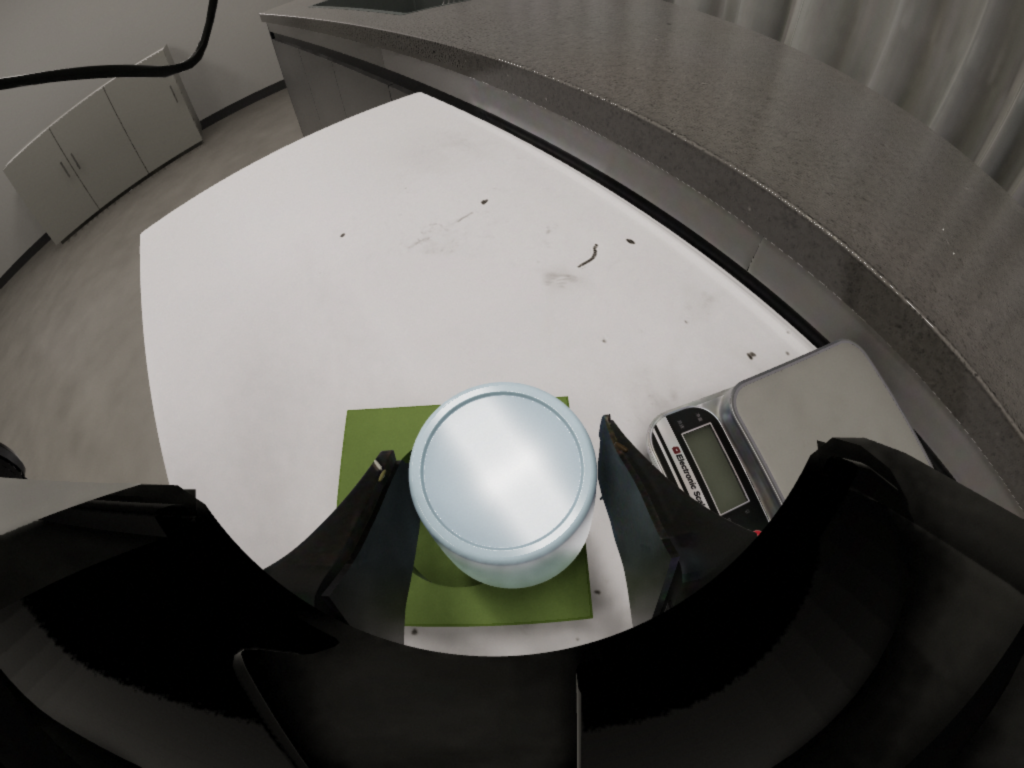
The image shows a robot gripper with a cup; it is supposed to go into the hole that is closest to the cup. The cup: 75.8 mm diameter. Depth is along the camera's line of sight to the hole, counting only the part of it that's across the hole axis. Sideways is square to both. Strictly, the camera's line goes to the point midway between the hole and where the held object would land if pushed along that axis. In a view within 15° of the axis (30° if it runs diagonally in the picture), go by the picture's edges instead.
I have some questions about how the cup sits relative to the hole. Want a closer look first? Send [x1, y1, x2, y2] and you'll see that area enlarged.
[320, 268, 820, 768]
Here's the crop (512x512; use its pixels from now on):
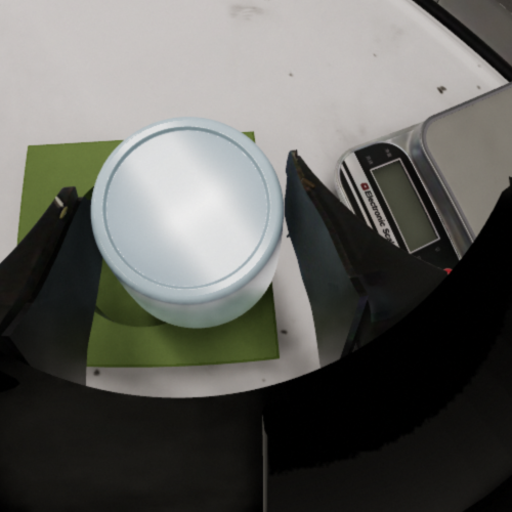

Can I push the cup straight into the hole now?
No. Tilt the cup's tail end 2° right and 7° away from the camera, pivoting on its leading end. Move the cup 23.8 mm left and 13.2 mm away from the camera. Then slide it straight in.

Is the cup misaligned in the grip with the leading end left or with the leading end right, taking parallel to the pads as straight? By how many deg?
1° left

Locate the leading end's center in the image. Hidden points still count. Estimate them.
(196, 244)

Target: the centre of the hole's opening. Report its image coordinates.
(141, 243)

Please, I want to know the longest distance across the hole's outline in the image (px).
163

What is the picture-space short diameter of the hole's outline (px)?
157

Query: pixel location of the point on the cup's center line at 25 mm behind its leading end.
(194, 236)

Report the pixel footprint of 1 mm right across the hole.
2.0

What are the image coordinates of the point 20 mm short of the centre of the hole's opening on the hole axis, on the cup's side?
(135, 232)

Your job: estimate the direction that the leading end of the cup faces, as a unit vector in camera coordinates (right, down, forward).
[0.04, 0.41, 0.91]

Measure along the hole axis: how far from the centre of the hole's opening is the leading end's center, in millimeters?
12.7 mm

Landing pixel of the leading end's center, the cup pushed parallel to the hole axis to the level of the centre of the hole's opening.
(197, 251)

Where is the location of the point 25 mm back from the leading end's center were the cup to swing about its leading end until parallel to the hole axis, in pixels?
(194, 228)

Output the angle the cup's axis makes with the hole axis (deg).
7
